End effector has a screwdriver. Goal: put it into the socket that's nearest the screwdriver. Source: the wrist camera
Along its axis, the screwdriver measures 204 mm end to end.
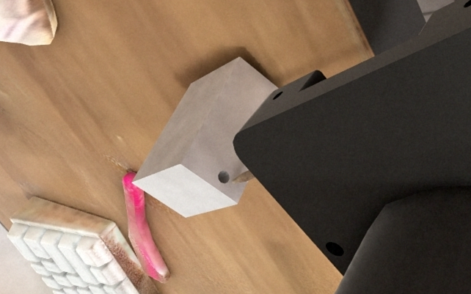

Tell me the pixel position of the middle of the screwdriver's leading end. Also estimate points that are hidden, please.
(233, 181)
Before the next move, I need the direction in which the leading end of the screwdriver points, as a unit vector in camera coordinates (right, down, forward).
[-0.73, 0.37, 0.57]
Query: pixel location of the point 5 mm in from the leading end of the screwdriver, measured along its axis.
(240, 178)
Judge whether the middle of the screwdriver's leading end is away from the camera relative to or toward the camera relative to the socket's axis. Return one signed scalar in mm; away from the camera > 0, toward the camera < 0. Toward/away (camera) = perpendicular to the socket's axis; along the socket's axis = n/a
4
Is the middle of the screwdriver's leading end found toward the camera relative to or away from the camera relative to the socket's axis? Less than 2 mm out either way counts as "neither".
Away
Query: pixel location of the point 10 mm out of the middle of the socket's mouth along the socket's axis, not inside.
(236, 172)
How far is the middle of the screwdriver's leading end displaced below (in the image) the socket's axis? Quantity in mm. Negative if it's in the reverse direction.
3
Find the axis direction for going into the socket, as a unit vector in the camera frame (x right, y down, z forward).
[-0.67, 0.29, 0.69]
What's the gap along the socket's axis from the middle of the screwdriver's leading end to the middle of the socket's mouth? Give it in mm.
0 mm
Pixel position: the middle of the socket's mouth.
(223, 177)
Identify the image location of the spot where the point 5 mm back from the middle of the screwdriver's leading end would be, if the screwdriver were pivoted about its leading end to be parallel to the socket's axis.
(239, 179)
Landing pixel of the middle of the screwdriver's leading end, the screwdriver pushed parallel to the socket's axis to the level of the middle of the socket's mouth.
(233, 181)
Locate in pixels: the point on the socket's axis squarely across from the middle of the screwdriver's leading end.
(224, 177)
